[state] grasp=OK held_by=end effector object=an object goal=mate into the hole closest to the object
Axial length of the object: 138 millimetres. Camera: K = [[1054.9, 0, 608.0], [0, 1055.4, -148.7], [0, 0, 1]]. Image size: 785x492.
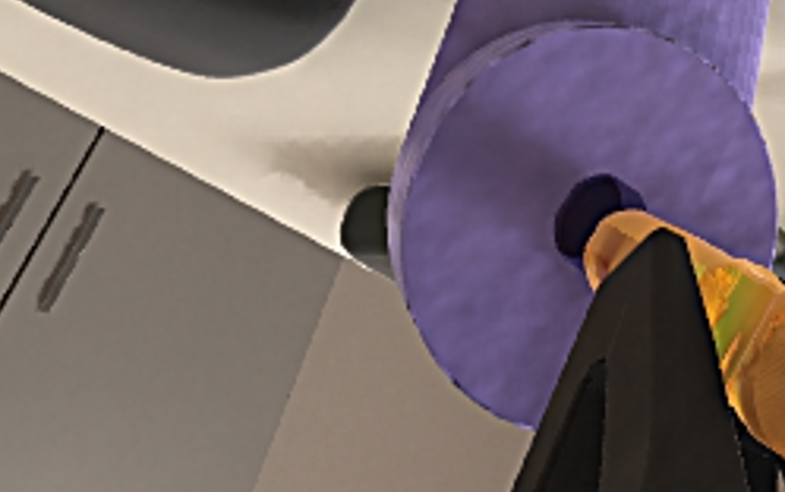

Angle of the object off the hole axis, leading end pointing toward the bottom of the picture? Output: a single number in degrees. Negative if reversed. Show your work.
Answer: Leading end at (622, 253)
30 mm back along its center line: (712, 314)
If it were straight, that would be at (711, 317)
The difference has a component of 3.6 px toward the top of the picture
At about 9.4 px/mm, that's 3.6 / 9.4 = 0.4 mm
Its rear end leans asin(0.4 / 30) = 1° that way, so its leading end points toward the bottom of the picture
So: 1
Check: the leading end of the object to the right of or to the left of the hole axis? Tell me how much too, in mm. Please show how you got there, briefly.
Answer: Leading end at (622, 253), hole at (601, 225)
Gap along the axis ≈ 0.8 mm
Pushed straight in, it lands at (620, 251)
Its miss has a component of 18.8 px right
Scale that way ≈ 6.85 px/mm
Offset = 18.8 / 6.85 = 2.7 mm
So: 2.7 mm right
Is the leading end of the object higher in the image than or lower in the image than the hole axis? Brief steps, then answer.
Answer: Leading end at (622, 253), hole at (601, 225)
Gap along the axis ≈ 0.8 mm
Pushed straight in, it lands at (620, 251)
Its miss has a component of 28.2 px toward the bottom of the picture
Scale that way ≈ 7.49 px/mm
Offset = 28.2 / 7.49 = 3.8 mm
So: Lower
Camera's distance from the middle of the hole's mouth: 15.5 cm
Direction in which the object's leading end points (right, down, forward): [-0.32, 0.13, 0.94]
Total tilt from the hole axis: 1°
